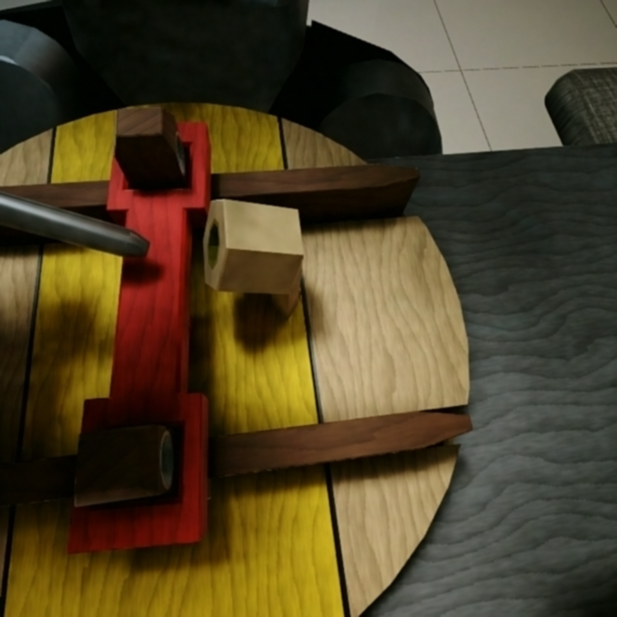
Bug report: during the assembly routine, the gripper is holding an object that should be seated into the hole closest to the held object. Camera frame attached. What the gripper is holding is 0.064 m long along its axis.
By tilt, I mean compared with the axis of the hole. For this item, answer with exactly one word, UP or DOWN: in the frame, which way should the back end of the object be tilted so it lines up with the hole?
DOWN
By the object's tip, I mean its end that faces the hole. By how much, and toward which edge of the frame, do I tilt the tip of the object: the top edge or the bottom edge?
12° toward the top edge
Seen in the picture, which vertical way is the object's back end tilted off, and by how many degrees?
Up, 12°
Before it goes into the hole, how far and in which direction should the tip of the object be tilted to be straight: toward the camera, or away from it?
7° away from the camera
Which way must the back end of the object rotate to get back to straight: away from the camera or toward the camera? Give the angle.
Toward the camera, 7°
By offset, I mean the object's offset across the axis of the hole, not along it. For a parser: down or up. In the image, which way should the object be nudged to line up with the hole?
up
